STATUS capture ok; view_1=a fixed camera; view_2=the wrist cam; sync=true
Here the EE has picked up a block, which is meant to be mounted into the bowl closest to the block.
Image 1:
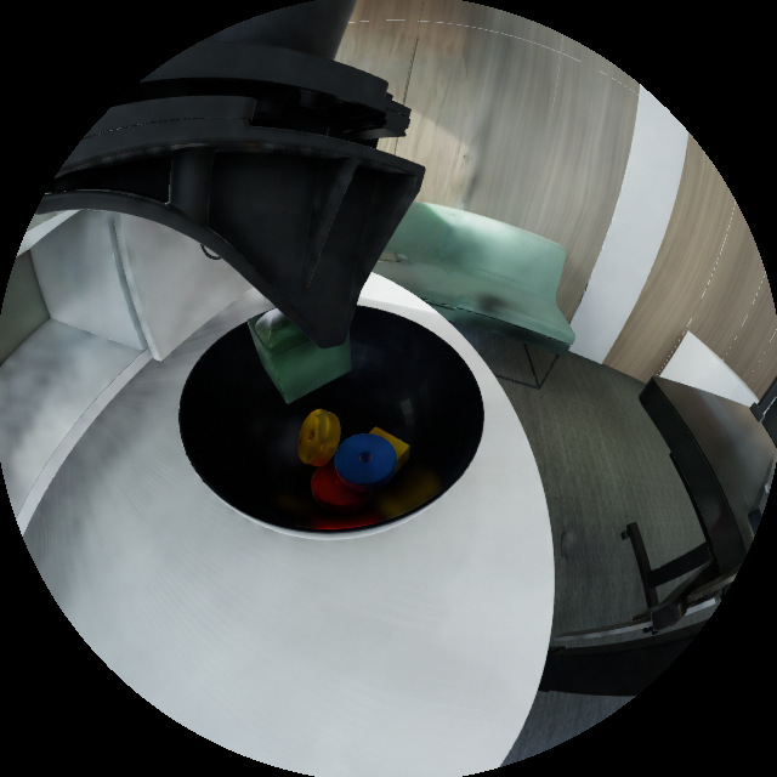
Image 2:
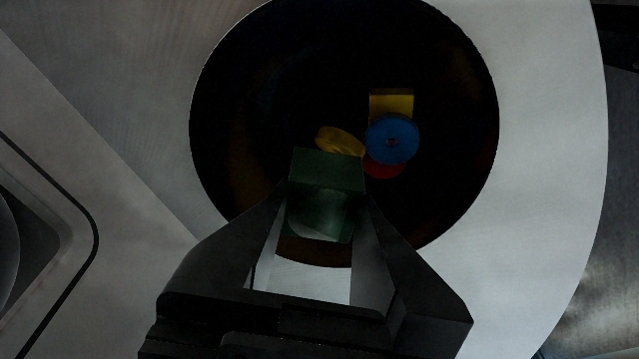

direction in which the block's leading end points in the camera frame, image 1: [-0.05, 0.66, 0.75]
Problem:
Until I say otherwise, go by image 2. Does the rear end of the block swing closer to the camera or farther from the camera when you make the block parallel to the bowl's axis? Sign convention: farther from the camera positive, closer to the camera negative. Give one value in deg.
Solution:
-7.5
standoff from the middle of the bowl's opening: 4 mm
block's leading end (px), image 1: [304, 366]
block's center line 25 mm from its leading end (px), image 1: [296, 328]
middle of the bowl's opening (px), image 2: [340, 159]
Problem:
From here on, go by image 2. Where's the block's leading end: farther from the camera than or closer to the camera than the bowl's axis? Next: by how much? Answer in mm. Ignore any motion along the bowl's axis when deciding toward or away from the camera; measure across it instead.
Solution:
farther, 10 mm
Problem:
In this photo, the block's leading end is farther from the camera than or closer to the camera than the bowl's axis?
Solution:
farther
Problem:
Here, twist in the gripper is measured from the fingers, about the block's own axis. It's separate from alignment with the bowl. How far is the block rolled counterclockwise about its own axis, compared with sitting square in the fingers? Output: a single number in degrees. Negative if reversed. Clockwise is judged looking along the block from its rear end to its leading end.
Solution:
1.2
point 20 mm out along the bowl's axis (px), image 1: [330, 341]
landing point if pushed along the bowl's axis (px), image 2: [323, 174]
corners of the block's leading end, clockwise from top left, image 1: [261, 363], [318, 336], [352, 370], [287, 405]
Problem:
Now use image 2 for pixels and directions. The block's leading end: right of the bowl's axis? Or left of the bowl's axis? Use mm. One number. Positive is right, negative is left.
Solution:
-10
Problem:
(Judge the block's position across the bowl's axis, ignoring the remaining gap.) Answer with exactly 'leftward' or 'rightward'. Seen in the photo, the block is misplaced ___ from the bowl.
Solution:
leftward
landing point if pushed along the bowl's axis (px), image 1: [304, 371]
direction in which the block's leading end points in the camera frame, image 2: [0.04, -0.61, 0.79]
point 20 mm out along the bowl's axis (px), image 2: [340, 176]
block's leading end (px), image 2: [322, 178]
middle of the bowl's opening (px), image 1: [330, 372]
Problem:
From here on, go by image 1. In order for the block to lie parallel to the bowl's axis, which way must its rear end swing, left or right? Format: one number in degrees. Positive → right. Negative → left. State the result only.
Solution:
6.0
